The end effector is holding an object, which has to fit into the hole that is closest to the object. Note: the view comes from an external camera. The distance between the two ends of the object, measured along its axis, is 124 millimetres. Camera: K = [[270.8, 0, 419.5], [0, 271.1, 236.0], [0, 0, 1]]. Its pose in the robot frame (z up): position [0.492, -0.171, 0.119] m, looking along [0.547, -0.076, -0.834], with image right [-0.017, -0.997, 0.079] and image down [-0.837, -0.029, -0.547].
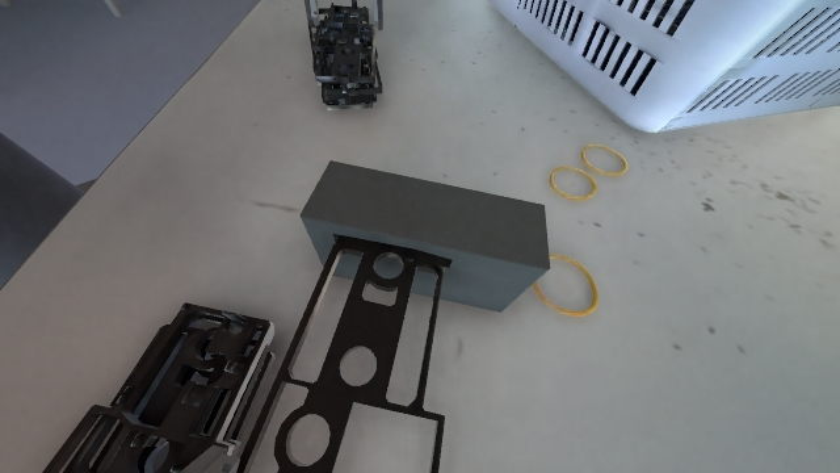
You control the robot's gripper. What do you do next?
It's lined up and straight, so guide it straight in.
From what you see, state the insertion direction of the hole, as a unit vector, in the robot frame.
[0.98, -0.20, 0.00]
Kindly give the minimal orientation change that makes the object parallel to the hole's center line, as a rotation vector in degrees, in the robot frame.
[0, 0, 0]
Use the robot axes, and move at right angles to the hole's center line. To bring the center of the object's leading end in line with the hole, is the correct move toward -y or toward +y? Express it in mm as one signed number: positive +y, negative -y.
0
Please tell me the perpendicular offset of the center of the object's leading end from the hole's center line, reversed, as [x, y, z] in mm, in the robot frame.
[-0.1, -0.3, 0.0]
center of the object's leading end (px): [390, 251]
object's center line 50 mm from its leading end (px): [340, 422]
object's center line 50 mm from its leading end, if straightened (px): [341, 422]
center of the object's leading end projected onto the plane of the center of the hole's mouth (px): [391, 249]
